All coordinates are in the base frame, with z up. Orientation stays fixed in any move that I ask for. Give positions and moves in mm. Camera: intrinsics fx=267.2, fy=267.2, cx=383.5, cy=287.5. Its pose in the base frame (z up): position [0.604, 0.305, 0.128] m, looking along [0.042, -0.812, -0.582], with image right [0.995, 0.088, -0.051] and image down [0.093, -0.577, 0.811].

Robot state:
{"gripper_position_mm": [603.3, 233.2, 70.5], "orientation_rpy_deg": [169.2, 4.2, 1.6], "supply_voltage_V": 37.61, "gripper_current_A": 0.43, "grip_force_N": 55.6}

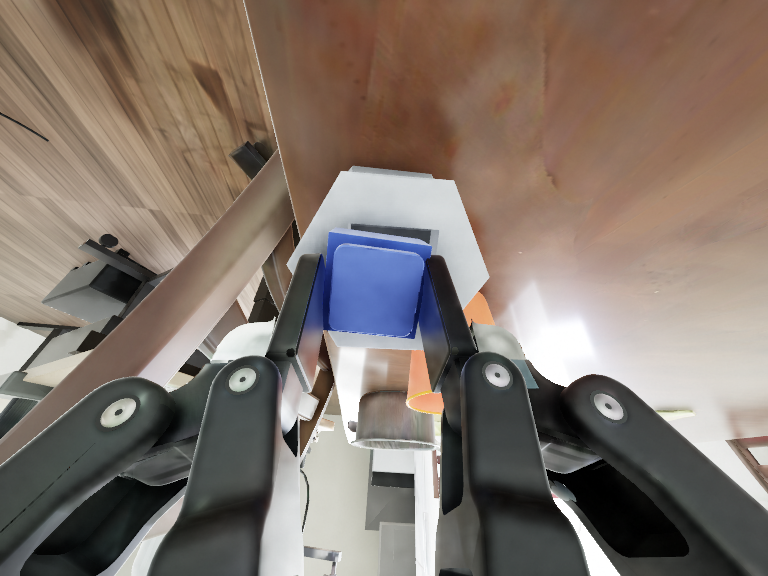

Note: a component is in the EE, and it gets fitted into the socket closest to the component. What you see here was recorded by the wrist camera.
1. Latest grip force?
55.6 N

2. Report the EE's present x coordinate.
603.3 mm
